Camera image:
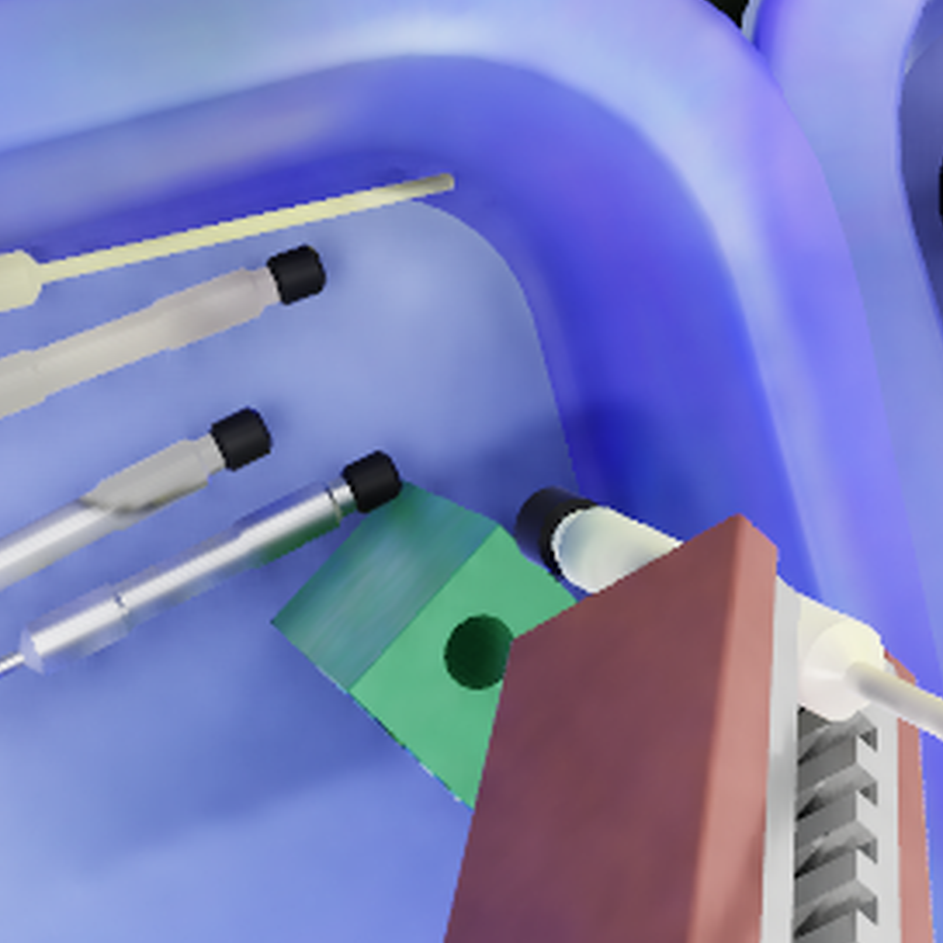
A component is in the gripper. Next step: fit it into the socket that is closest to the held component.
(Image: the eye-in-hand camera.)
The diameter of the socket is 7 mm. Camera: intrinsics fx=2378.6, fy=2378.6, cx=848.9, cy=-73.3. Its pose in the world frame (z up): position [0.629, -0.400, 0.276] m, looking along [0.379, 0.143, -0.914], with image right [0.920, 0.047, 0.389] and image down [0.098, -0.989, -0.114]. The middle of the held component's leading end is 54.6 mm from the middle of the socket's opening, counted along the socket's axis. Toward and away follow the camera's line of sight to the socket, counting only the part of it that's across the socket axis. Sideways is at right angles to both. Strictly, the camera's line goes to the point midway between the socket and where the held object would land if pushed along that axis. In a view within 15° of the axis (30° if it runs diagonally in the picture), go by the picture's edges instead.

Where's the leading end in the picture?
[545, 523]

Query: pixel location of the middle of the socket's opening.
[480, 652]

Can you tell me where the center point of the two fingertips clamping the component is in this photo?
[713, 671]

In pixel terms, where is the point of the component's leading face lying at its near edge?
[515, 506]

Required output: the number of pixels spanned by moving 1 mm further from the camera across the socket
9.9

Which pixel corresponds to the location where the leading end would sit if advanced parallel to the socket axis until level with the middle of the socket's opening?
[391, 458]

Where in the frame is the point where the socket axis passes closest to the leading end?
[657, 770]

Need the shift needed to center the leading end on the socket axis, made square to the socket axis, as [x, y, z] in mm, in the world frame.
[10.0, -18.3, 0.0]

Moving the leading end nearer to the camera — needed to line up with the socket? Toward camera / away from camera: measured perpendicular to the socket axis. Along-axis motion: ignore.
no

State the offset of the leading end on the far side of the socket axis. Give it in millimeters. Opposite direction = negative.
-17.2

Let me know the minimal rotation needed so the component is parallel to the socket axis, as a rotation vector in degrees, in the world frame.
[-6, -10, 0]

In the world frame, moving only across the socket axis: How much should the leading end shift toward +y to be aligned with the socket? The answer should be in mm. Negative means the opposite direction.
-18.3

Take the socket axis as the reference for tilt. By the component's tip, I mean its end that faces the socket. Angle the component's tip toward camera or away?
away

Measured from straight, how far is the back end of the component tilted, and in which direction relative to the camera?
11.9°, away from the camera

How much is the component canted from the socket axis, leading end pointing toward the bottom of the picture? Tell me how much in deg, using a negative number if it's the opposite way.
-0.3
